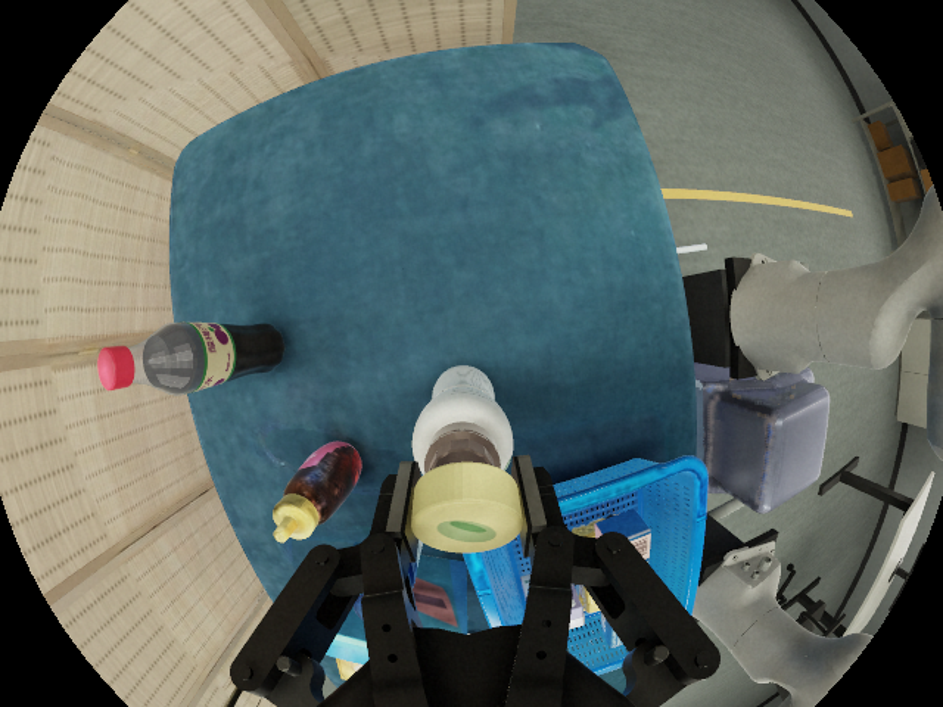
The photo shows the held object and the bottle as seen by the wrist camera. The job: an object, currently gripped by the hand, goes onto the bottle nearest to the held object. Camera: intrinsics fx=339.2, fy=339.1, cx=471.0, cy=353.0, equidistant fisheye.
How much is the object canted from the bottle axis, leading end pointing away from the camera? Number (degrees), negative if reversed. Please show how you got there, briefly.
Leading end at x=466, y=492
10 mm back along its center line: x=466, y=513
If it were straight, that would be at x=466, y=505
The difference has a component of 10.4 px away from the camera
At about 2.26 px/mm, that's 10.4 / 2.26 = 4.6 mm
Its tail end leans asin(4.6 / 10) = 27° that way, so its leading end points toward the camera
Answer: -27
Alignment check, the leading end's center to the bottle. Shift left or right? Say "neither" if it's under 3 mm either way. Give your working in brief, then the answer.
Leading end at x=466, y=492, bottle at x=462, y=479
Gap along the axis ≈ 36.5 mm
Pushed straight on, it lands at x=465, y=458
Its miss has a component of 3.2 px right
Scale that way ≈ 2.02 px/mm
Offset = 3.2 / 2.02 = 1.6 mm
Answer: neither
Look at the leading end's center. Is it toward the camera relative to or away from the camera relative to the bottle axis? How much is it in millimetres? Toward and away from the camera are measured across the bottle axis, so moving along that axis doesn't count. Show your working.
Leading end at x=466, y=492, bottle at x=462, y=479
Gap along the axis ≈ 36.5 mm
Pushed straight on, it lands at x=465, y=458
Its miss has a component of 21.5 px toward the camera
Scale that way ≈ 1.81 px/mm
Offset = 21.5 / 1.81 = 11.9 mm
Answer: toward, 11.9 mm
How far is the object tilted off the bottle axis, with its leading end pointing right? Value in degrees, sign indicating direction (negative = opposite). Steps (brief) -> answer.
Leading end at x=466, y=492
10 mm back along its center line: x=466, y=513
If it were straight, that would be at x=466, y=505
The difference has a component of 0.4 px right
At about 2.73 px/mm, that's 0.4 / 2.73 = 0.1 mm
Its tail end leans asin(0.1 / 10) = 1° that way, so its leading end points left
Answer: -1
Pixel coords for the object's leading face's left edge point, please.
x=414, y=492
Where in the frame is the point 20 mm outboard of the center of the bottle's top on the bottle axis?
x=462, y=498
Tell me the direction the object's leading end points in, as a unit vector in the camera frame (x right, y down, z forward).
[-0.03, -0.53, 0.85]
